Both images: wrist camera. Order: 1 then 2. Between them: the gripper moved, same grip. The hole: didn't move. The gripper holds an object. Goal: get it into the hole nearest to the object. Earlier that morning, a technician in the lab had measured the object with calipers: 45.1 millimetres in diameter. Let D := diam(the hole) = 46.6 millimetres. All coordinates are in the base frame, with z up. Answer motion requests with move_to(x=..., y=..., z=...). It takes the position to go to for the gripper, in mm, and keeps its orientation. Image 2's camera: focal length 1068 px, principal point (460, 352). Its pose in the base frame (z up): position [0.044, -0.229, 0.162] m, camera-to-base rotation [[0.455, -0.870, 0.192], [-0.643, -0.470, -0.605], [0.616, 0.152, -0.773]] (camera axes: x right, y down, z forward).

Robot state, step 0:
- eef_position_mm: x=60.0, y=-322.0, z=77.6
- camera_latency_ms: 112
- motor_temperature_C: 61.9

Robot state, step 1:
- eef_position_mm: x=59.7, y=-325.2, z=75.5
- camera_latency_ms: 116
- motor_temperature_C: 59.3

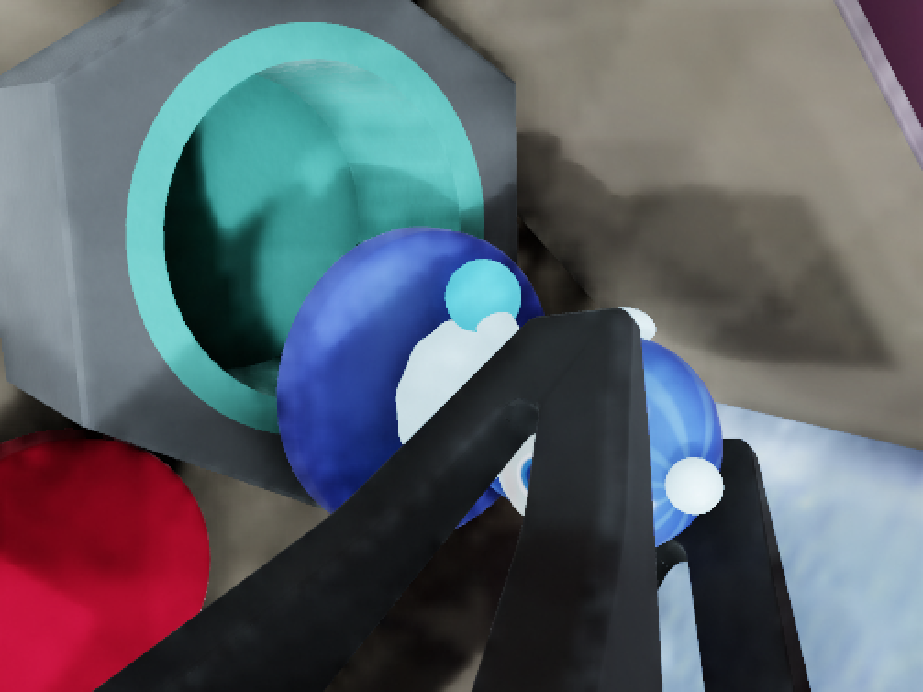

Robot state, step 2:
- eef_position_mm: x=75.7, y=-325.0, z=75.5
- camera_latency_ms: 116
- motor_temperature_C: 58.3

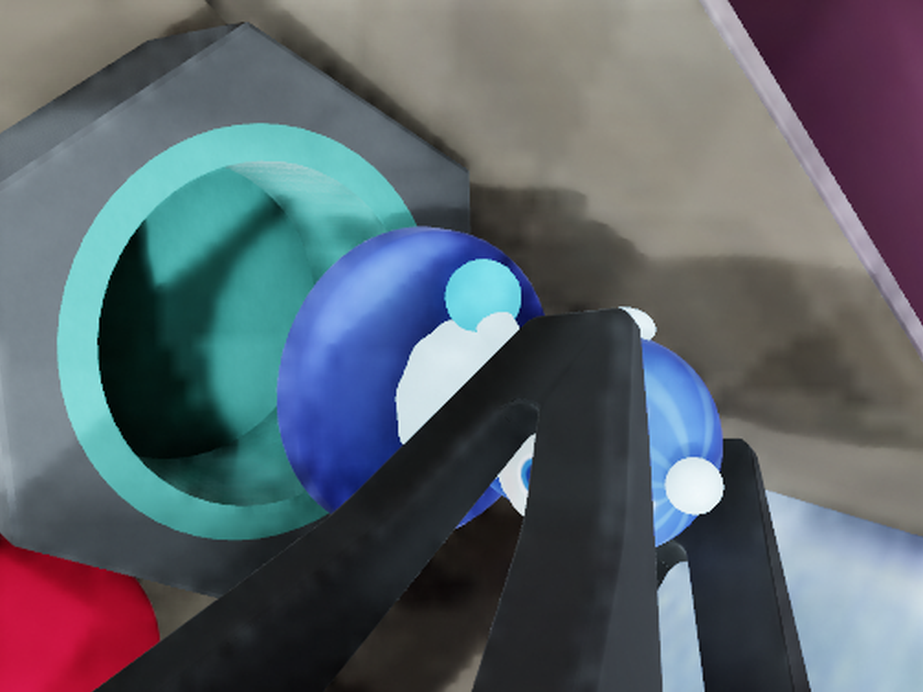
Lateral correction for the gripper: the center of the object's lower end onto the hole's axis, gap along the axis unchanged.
move_to(x=70.2, y=-302.2, z=75.5)
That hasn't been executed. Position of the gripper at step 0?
x=60.0, y=-322.0, z=77.6
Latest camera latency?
116 ms
